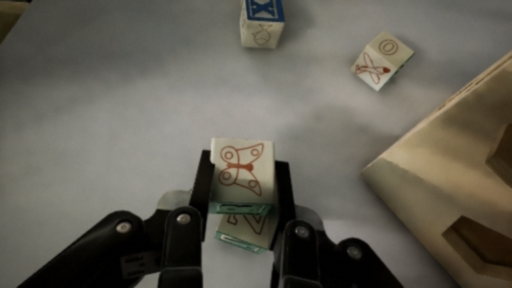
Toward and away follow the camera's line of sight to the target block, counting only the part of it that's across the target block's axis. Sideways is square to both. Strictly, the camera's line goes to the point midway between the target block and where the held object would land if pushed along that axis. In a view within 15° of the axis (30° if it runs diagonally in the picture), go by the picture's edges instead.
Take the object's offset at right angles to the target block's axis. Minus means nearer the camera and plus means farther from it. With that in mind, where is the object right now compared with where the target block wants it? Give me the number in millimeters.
+8.5 mm

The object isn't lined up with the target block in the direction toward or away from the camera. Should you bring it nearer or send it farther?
Nearer

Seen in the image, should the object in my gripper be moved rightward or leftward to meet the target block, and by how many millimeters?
Rightward, 12.4 mm

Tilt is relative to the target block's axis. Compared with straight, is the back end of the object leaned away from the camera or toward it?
Toward the camera

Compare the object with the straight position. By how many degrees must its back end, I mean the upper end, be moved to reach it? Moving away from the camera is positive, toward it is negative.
+1.9°

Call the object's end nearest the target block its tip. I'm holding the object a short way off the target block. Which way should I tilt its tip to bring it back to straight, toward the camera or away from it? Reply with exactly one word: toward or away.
toward

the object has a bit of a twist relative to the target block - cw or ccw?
ccw

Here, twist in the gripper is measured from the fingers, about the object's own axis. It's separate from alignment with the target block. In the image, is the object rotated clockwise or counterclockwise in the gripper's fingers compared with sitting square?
counterclockwise

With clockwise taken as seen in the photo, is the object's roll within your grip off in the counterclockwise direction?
Yes
